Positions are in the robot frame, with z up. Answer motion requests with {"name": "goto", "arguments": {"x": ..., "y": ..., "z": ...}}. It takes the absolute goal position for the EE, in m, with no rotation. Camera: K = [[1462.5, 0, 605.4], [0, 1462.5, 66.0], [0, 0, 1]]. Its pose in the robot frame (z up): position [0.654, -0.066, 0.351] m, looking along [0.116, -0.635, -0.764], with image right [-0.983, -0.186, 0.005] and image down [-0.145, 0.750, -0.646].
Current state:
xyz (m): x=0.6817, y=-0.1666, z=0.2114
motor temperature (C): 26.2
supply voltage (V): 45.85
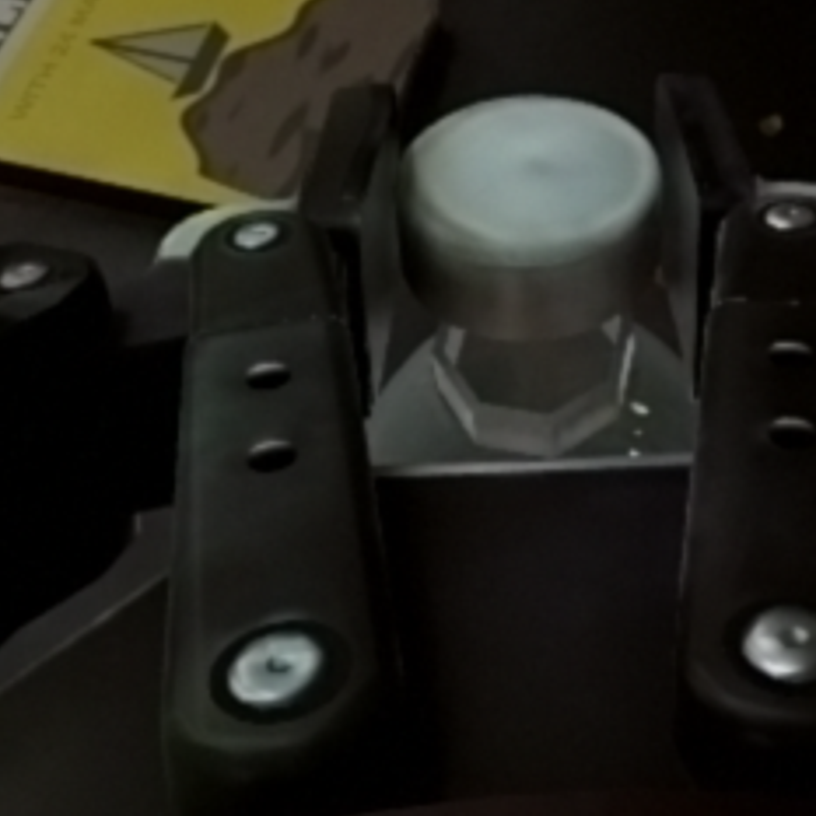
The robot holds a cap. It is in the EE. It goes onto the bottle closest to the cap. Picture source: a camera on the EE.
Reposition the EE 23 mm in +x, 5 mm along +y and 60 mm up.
{"name": "goto", "arguments": {"x": 0.7047, "y": -0.1616, "z": 0.2714}}
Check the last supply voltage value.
45.85 V
